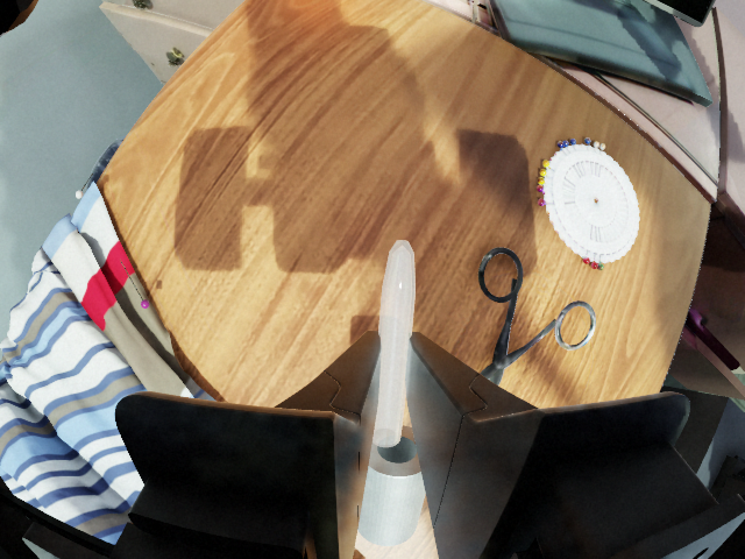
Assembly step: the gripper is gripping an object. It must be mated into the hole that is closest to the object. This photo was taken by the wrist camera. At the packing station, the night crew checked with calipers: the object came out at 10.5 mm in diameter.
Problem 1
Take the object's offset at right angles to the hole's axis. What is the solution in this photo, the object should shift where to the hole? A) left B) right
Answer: B

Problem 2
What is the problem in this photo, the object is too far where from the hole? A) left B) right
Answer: A

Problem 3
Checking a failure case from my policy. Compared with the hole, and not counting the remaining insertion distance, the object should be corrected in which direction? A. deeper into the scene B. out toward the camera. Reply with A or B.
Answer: B
